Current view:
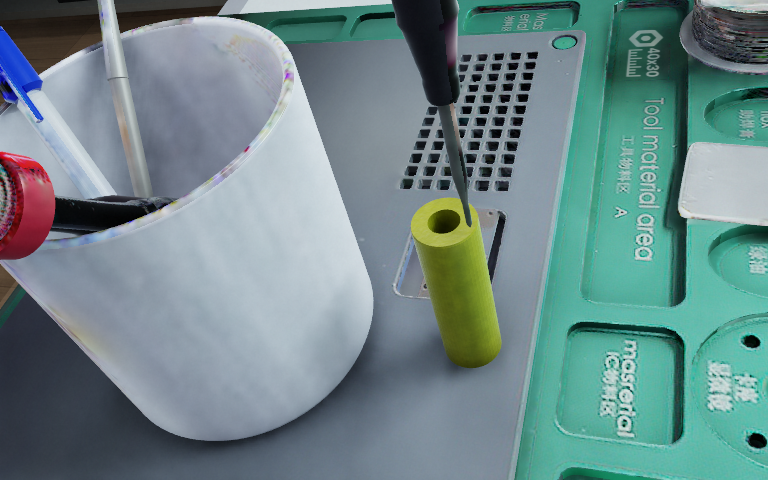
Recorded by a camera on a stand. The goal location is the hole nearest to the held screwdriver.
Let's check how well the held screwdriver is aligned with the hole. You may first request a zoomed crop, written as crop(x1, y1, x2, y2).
crop(430, 120, 590, 280)
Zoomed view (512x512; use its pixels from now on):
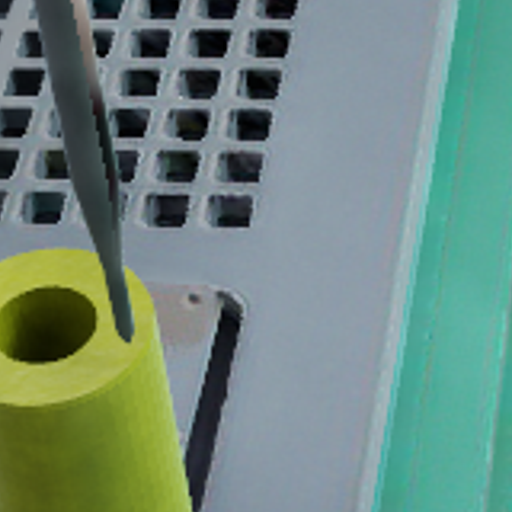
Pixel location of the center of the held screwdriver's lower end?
[128, 342]
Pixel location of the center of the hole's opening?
[44, 324]
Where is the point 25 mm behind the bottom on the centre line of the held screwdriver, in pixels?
[70, 53]
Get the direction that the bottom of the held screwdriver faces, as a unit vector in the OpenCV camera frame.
[0.22, 0.75, 0.62]
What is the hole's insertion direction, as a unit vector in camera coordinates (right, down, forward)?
[0.22, 0.67, 0.71]
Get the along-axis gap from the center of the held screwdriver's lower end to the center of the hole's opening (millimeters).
0.9 mm
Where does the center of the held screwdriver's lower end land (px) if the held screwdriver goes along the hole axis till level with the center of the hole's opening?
[129, 350]
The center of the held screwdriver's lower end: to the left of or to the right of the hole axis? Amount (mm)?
Right, 5.7 mm
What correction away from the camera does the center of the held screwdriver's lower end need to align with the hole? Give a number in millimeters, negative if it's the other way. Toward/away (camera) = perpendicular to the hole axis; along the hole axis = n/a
4.5
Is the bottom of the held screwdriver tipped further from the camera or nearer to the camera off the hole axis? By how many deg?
Nearer, 7°
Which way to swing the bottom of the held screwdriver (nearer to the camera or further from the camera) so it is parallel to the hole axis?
Further
